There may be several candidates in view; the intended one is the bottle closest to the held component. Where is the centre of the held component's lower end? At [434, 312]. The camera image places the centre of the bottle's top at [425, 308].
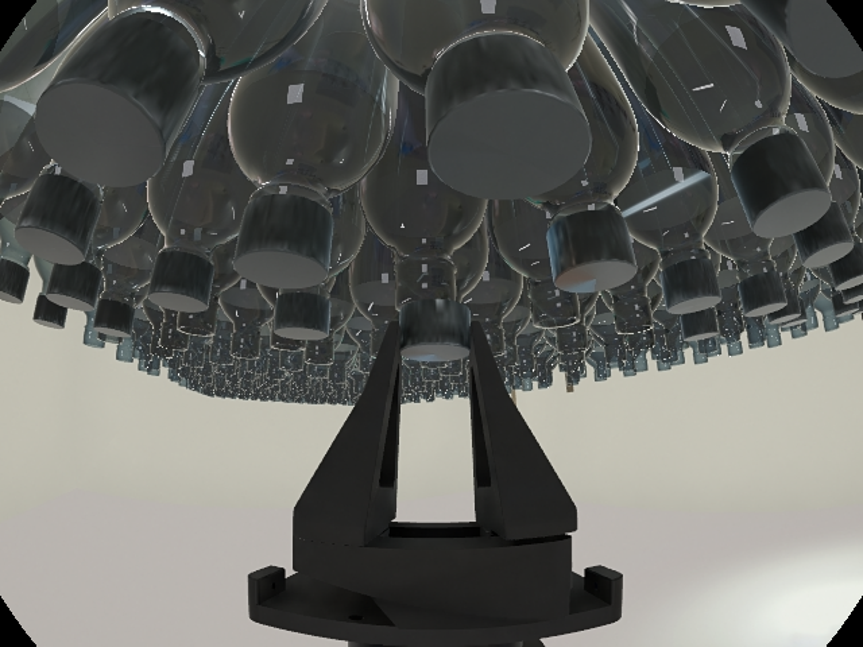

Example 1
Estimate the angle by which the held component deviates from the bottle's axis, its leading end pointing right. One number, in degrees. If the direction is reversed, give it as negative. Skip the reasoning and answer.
+1.0

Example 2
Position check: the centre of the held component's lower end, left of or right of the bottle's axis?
Right

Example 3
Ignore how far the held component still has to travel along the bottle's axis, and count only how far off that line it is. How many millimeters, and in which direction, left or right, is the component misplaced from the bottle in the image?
4 mm, right

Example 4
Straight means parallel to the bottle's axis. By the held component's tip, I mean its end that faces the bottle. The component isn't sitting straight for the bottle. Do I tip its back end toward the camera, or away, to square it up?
Away

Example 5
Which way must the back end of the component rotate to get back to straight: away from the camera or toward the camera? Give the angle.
Away from the camera, 4.5°

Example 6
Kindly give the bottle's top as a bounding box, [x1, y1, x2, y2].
[395, 298, 455, 316]

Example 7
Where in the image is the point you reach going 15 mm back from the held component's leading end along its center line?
[435, 348]

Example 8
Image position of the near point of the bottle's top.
[425, 298]

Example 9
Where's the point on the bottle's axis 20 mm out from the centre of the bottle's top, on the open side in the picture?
[426, 357]

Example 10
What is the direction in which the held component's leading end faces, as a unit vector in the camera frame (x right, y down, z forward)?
[0.00, -0.94, 0.33]

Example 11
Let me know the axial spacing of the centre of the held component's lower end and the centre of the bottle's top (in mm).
2 mm

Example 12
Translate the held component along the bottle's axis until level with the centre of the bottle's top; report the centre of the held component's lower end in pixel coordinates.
[434, 307]

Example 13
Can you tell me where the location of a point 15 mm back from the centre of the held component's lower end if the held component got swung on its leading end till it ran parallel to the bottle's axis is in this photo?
[435, 349]
